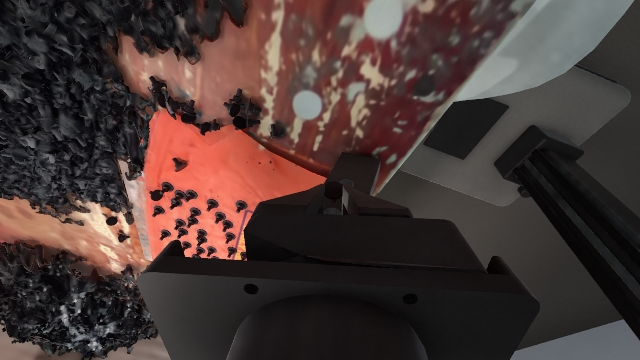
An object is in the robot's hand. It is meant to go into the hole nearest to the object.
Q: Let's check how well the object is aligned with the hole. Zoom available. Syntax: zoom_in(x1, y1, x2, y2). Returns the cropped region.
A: zoom_in(280, 160, 380, 260)
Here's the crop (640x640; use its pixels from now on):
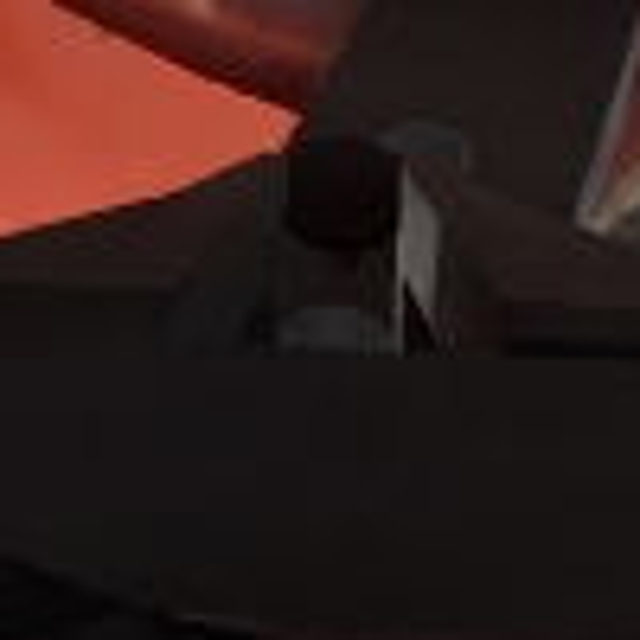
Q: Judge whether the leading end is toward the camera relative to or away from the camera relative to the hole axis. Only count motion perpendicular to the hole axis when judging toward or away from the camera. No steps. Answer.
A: Toward
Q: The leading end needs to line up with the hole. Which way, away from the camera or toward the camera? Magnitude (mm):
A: 2.2 mm away
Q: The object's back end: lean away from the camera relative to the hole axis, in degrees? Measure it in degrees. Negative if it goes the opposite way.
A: -12
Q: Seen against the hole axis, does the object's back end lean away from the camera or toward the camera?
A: Toward
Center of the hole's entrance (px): (335, 344)
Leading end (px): (340, 262)
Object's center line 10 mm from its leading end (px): (342, 206)
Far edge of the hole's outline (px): (337, 309)
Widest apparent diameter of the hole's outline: 99 px
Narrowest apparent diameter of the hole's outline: 71 px
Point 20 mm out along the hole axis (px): (340, 213)
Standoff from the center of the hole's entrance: 14.9 mm
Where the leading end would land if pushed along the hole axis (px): (337, 358)
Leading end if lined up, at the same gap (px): (339, 248)
